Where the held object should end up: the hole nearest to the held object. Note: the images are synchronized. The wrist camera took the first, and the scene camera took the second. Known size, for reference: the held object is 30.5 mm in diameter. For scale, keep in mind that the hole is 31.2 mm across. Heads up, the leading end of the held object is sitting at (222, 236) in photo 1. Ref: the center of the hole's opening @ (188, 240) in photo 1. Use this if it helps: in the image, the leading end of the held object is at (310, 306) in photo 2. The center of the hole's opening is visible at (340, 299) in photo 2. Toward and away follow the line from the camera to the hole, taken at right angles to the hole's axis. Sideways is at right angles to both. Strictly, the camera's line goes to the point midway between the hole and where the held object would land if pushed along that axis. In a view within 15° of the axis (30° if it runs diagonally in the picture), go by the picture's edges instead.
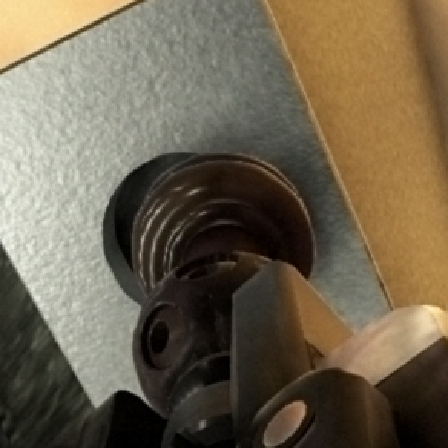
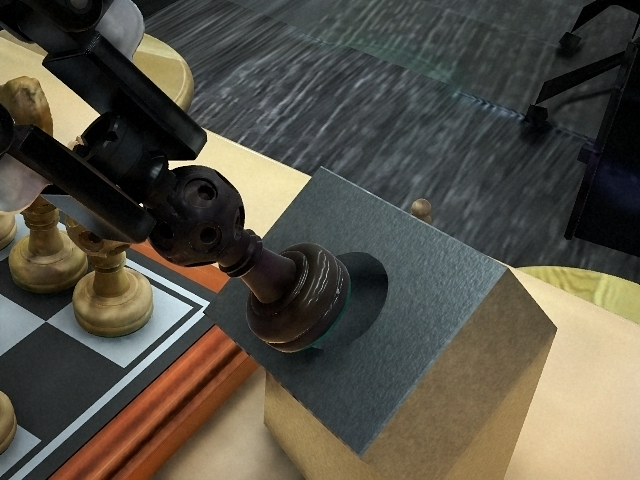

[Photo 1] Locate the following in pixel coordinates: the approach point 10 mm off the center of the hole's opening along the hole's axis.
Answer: (183, 253)
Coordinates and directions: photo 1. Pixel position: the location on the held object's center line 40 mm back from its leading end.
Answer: (229, 333)
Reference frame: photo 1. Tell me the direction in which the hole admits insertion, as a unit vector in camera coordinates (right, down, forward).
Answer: [0.00, -0.41, 0.91]
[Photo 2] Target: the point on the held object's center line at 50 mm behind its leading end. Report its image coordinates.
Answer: (180, 206)
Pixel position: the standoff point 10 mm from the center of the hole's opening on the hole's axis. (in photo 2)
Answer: (321, 282)
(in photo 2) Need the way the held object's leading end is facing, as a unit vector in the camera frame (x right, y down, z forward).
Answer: [0.63, 0.54, 0.56]
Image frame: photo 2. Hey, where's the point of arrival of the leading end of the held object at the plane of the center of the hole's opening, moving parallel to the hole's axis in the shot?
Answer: (323, 317)
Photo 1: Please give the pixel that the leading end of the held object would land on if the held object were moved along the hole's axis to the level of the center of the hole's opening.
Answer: (224, 228)
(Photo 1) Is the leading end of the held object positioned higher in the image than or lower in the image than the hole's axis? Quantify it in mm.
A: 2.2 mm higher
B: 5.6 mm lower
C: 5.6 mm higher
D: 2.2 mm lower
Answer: A
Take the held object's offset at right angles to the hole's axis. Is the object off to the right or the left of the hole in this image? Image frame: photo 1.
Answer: The right
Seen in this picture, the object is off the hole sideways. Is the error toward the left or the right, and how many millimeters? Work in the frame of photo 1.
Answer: Toward the right, 6.6 mm
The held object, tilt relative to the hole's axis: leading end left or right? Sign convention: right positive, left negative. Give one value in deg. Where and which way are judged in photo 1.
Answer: -4.6
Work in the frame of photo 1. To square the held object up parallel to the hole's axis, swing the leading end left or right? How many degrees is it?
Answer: right, 4.6 degrees
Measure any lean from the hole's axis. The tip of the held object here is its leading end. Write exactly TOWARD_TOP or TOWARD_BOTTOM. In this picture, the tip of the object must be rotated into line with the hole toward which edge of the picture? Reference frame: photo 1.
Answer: TOWARD_BOTTOM
